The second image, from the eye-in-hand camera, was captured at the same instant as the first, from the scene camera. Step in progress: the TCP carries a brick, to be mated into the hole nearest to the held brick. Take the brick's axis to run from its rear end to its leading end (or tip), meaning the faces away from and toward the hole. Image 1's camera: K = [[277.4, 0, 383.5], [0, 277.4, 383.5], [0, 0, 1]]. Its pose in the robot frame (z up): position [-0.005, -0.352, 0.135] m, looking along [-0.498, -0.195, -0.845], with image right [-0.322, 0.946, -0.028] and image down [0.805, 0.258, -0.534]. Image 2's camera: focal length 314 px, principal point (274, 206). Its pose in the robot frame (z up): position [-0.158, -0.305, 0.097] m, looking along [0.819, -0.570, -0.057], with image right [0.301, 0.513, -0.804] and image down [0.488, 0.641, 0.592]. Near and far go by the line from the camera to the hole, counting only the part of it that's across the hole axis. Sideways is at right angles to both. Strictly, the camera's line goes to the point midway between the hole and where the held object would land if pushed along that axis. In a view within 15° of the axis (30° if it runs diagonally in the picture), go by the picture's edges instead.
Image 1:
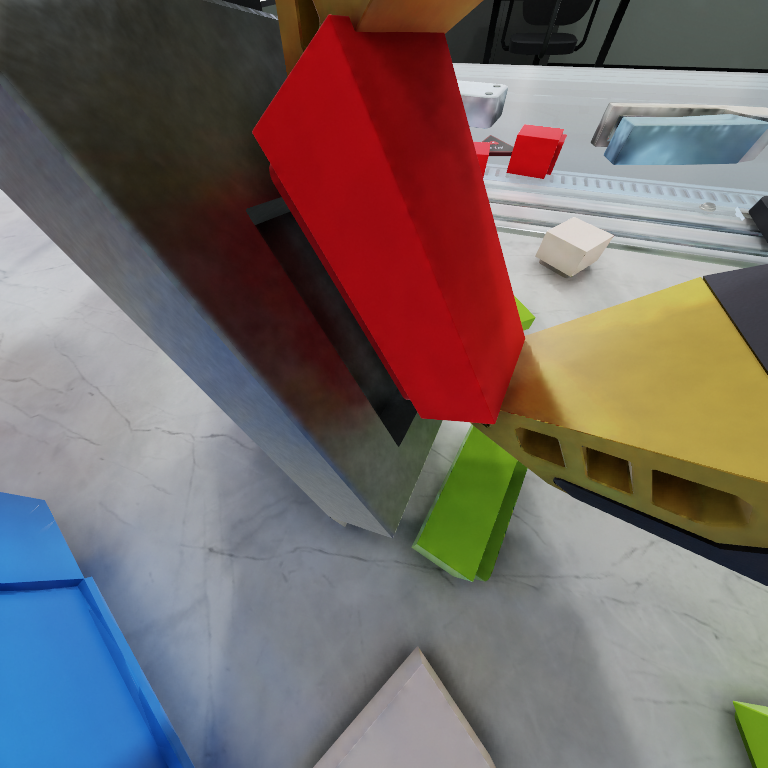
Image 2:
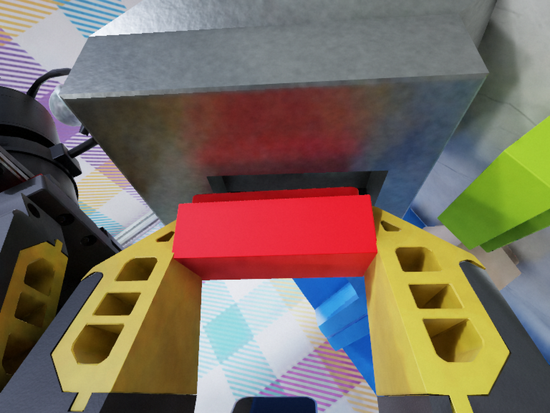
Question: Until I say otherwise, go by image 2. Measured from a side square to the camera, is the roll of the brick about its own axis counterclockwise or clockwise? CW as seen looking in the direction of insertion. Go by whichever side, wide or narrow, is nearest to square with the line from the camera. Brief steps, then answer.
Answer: Across its leading end, its midline runs from (201, 209) to (354, 202)
Square to the camera, that would run from (199, 206) to (353, 206)
So it's rolled about 6° counterclockwise
Final answer: counterclockwise
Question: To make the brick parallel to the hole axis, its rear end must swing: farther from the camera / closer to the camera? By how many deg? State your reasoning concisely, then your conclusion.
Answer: Leading end at (276, 206)
20 mm back along its center line: (276, 257)
If it were straight, that would be at (276, 255)
The difference has a component of 1.9 px farther from the camera
At about 1.06 px/mm, that's 1.9 / 1.06 = 1.8 mm
Its rear end leans asin(1.8 / 20) = 5° that way, so its leading end points closer to the camera
Final answer: 5 degrees closer
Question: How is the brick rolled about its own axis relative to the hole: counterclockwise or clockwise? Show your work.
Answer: Across its leading end, its midline runs from (201, 209) to (354, 202)
Matched to the hole, that would run from (201, 208) to (354, 204)
So it's rolled about 2° counterclockwise
Final answer: counterclockwise
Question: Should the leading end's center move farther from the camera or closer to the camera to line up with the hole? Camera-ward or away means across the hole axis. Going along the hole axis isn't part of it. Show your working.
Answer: Image 2: leading end at (276, 206), hole at (296, 197)
Image 1: leading end at (380, 284), hole at (372, 321)
Let g be the gap along the axis, d the offset away from image 2's camera, and s the offset to the right in image 2
s ≈ -7.7 mm
In image 2 it looks 3.1 mm out along the axis: 0.85 g + 0.53 d + 0.02 s = 3.1
In image 1 it looks 4.5 mm out along the axis: 0.78 g - 0.59 d + 0.2 s = 4.5
Solving: g = 5.6 mm, d = -2.8 mm
Final answer: farther
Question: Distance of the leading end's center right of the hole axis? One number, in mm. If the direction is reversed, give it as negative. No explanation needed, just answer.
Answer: -7.7
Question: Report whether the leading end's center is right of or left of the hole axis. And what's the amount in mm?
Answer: 7.7 mm left
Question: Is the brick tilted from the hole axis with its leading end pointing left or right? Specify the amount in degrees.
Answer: 0 degrees
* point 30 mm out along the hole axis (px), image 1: (485, 288)
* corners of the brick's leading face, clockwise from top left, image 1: (260, 164), (348, 135), (443, 346), (406, 405)
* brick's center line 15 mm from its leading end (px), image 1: (431, 265)
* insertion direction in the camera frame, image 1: [-0.78, 0.08, 0.62]
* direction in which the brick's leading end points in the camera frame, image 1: [-0.74, 0.02, 0.68]
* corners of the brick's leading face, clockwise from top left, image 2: (189, 194), (359, 185), (350, 217), (211, 222)
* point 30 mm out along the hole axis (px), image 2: (298, 270)
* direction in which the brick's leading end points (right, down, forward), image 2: [0.00, -0.90, 0.43]
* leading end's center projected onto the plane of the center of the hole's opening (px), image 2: (276, 194)
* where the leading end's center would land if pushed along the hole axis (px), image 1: (363, 290)
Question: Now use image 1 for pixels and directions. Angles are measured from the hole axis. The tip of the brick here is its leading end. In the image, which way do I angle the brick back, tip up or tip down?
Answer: Tip down
